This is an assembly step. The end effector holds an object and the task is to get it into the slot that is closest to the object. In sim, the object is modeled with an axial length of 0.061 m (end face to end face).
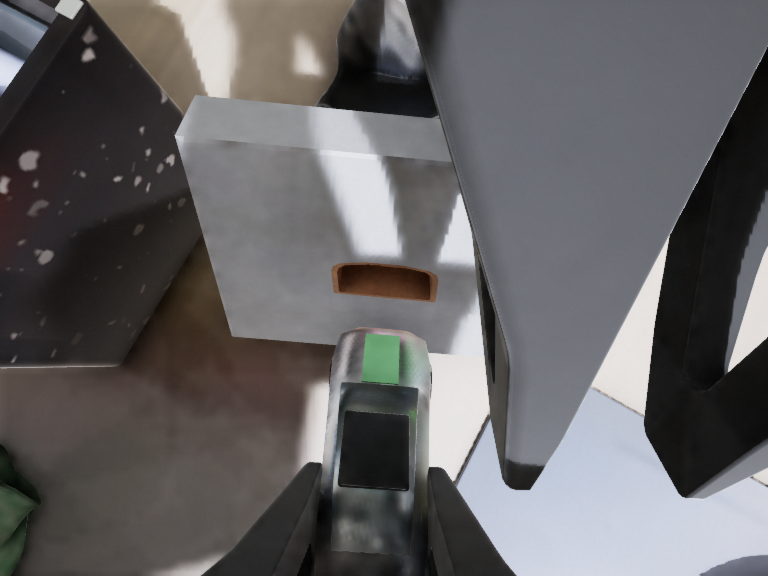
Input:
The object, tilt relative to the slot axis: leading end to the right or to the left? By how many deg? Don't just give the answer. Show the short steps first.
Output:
Leading end at [383, 332]
50 mm back along its center line: [371, 547]
If it were straight, that would be at [371, 548]
The difference has a component of 0.1 px to the right
At about 5.17 px/mm, that's 0.1 / 5.17 = 0.0 mm
Its tail end leans asin(0.0 / 50) = 0° that way
Final answer: 0 deg
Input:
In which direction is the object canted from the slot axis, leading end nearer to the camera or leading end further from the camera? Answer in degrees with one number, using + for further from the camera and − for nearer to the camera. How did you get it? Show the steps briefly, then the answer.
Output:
Leading end at [383, 332]
50 mm back along its center line: [371, 547]
If it were straight, that would be at [371, 548]
The difference has a component of 1.2 px nearer to the camera
At about 1.13 px/mm, that's 1.2 / 1.13 = 1.1 mm
Its tail end leans asin(1.1 / 50) = 1° that way, so its leading end points further from the camera
Final answer: 1
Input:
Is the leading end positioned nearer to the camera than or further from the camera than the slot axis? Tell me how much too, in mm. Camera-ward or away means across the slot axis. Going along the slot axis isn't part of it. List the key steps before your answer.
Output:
Leading end at [383, 332], slot at [385, 281]
Gap along the axis ≈ 13.3 mm
Pushed straight in, it lands at [385, 291]
Its miss has a component of 9.7 px further from the camera
Scale that way ≈ 2.32 px/mm
Offset = 9.7 / 2.32 = 4.2 mm
Final answer: 4.2 mm further
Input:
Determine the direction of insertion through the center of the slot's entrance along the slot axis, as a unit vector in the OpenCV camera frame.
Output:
[0.05, -0.78, 0.62]
